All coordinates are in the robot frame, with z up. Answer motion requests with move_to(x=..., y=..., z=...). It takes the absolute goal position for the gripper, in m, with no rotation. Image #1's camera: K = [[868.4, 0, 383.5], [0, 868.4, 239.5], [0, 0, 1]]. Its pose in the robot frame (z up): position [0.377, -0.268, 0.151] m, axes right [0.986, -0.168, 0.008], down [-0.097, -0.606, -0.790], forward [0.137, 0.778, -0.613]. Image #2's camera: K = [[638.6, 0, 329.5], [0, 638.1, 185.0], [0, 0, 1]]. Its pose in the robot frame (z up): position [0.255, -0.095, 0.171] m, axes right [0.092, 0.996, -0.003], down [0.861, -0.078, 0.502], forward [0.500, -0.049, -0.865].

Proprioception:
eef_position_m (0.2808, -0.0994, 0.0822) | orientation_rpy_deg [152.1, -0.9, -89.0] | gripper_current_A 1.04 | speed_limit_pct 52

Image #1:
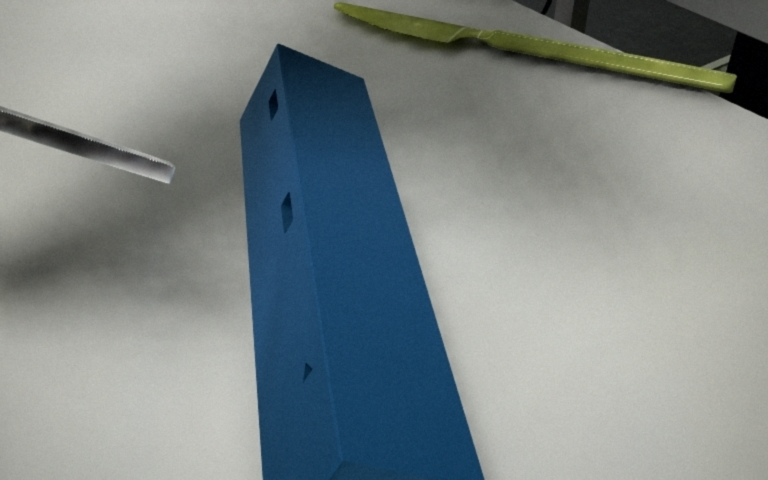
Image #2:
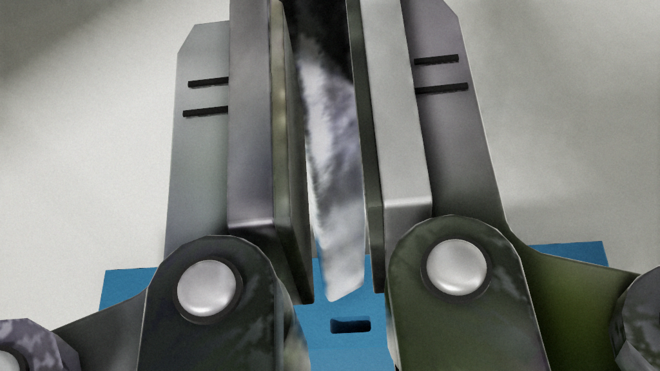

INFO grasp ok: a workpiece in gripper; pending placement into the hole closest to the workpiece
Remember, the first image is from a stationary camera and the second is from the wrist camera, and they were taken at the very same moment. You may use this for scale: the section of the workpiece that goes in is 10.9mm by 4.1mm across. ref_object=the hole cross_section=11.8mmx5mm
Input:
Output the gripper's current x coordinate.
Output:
0.2808 m
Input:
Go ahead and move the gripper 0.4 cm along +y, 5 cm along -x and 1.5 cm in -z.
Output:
move_to(x=0.2308, y=-0.0954, z=0.0672)
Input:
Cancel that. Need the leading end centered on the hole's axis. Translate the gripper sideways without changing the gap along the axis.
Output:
move_to(x=0.2806, y=-0.0993, z=0.0818)
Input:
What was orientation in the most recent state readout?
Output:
[152.1, -0.9, -89.0]
